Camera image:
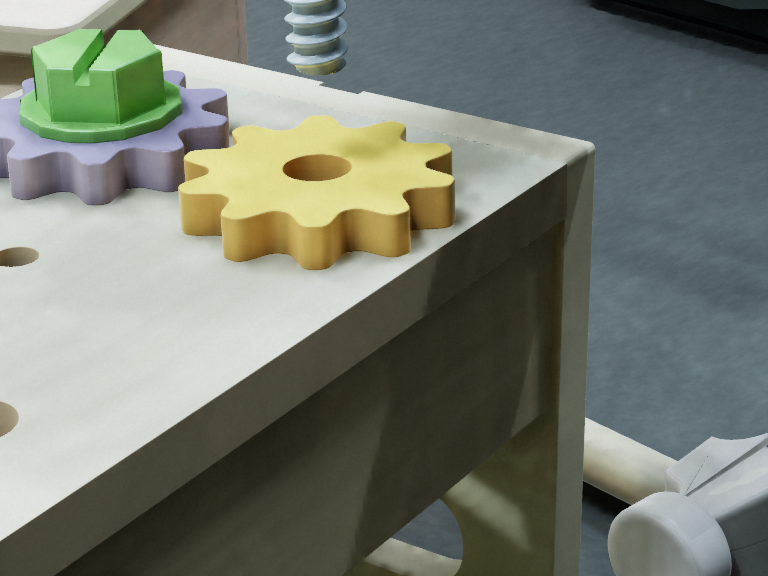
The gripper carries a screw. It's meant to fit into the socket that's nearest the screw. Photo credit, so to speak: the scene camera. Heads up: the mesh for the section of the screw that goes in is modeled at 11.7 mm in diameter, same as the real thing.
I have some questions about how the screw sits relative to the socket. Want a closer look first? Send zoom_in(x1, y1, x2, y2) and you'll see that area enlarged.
zoom_in(150, 0, 430, 280)
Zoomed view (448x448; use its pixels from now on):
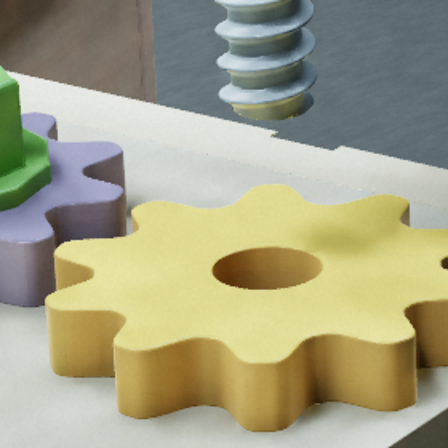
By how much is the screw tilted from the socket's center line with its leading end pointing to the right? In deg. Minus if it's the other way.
0
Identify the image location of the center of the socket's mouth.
(267, 267)
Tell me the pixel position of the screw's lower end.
(268, 106)
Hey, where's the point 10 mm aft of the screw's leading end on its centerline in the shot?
(264, 26)
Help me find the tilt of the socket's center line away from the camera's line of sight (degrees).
67°
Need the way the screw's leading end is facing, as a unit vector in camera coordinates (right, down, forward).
[0.03, 0.89, 0.45]
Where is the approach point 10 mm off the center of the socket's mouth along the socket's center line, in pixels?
(263, 190)
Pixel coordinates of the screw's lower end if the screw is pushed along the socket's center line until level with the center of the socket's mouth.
(275, 262)
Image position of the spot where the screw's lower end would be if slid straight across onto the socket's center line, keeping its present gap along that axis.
(260, 111)
